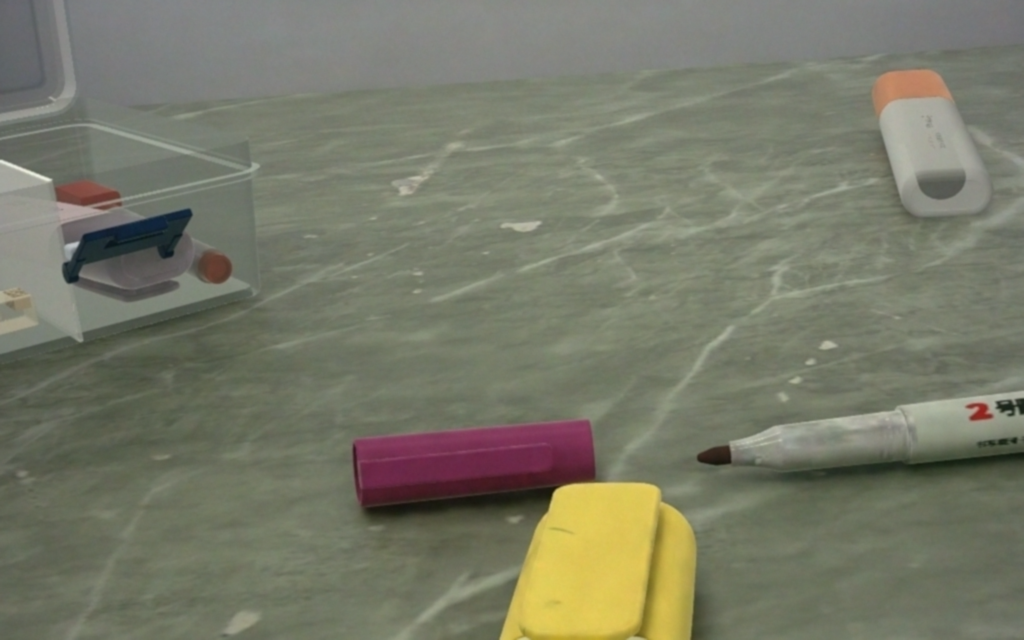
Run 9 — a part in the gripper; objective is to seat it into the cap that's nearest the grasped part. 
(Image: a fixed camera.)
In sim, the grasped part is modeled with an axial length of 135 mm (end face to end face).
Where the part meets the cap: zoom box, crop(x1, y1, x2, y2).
crop(440, 280, 800, 640)
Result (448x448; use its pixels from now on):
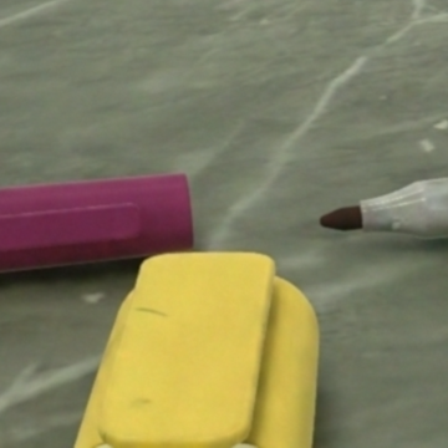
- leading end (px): (319, 221)
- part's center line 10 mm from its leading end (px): (392, 213)
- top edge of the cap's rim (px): (185, 177)
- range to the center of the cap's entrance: 25.3 cm
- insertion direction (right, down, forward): [-1.00, 0.10, -0.01]
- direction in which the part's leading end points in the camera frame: [-0.99, 0.11, -0.01]
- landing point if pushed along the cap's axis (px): (193, 234)

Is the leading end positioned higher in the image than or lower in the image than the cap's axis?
lower

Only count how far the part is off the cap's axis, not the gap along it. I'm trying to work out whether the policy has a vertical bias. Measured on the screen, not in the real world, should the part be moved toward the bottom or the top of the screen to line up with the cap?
Top

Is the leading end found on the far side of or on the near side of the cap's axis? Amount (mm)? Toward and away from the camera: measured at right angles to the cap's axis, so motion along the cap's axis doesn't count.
Unclear from this view: somewhere between 10 mm to the near side and 2 mm to the far side. I'd look again from closer, or from another side.
